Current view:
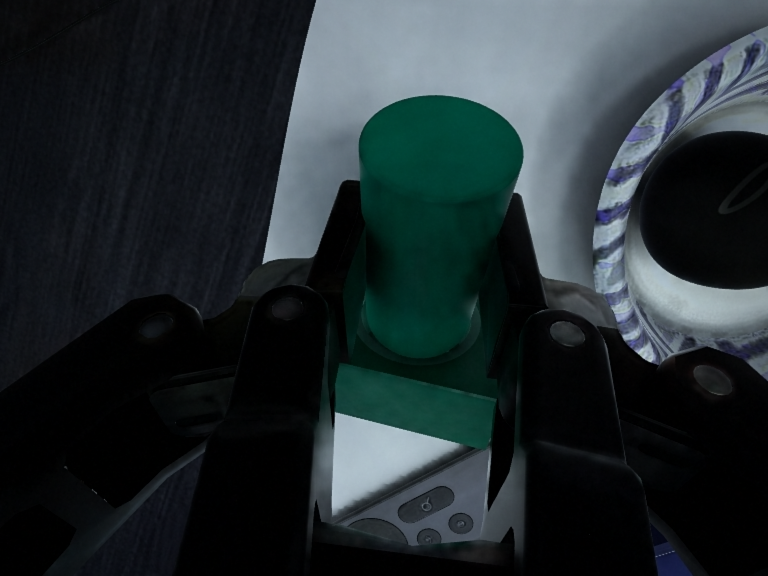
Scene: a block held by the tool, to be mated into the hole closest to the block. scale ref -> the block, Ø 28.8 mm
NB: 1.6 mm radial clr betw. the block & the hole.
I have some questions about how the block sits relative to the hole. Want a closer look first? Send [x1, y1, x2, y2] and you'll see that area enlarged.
[200, 0, 630, 430]
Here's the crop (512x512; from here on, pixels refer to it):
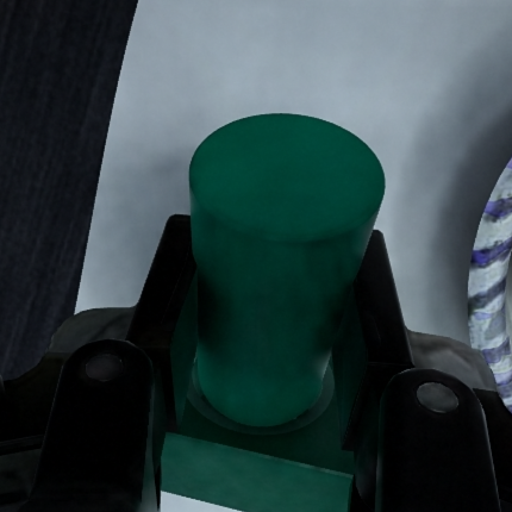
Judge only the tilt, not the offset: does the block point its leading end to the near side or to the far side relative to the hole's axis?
Far side
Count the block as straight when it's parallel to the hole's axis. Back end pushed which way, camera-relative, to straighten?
Away from the camera.
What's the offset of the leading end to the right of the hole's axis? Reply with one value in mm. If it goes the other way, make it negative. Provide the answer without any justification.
0.4
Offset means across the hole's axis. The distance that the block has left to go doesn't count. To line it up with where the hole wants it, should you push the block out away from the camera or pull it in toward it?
Push out
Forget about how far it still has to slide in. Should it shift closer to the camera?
No
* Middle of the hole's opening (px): (257, 374)
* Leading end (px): (259, 371)
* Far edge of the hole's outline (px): (262, 331)
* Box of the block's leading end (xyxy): [198, 322, 320, 427]
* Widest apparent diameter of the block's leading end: 123 px
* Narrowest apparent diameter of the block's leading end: 104 px
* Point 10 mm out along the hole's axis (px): (260, 344)
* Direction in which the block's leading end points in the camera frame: [-0.01, 0.56, 0.83]
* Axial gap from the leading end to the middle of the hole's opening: 4.3 mm
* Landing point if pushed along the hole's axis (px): (257, 384)
